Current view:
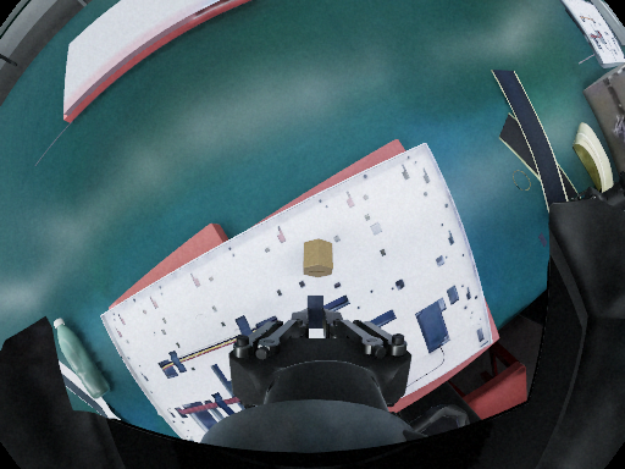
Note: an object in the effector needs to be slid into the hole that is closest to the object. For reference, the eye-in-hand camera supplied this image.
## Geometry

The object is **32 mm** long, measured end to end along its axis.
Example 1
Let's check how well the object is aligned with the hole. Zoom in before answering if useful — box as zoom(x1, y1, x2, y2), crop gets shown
zoom(240, 230, 370, 360)
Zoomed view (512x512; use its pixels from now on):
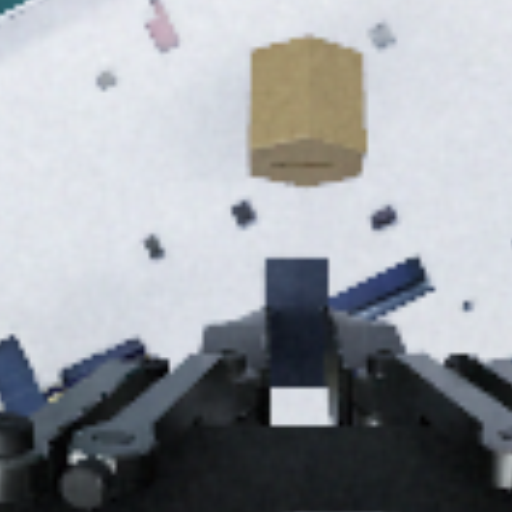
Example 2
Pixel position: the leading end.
(296, 257)
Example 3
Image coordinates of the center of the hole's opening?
(306, 164)
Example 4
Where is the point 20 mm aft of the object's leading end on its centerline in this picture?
(296, 339)
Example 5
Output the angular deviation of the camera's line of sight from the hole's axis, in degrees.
67°
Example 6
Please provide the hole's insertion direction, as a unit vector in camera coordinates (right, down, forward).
[0.01, -0.85, 0.52]
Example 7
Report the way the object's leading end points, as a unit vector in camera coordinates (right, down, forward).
[0.01, -0.89, 0.45]
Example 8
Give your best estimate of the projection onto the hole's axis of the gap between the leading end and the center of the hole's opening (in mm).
25.1 mm
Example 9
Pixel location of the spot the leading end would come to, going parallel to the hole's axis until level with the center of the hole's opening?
(297, 161)
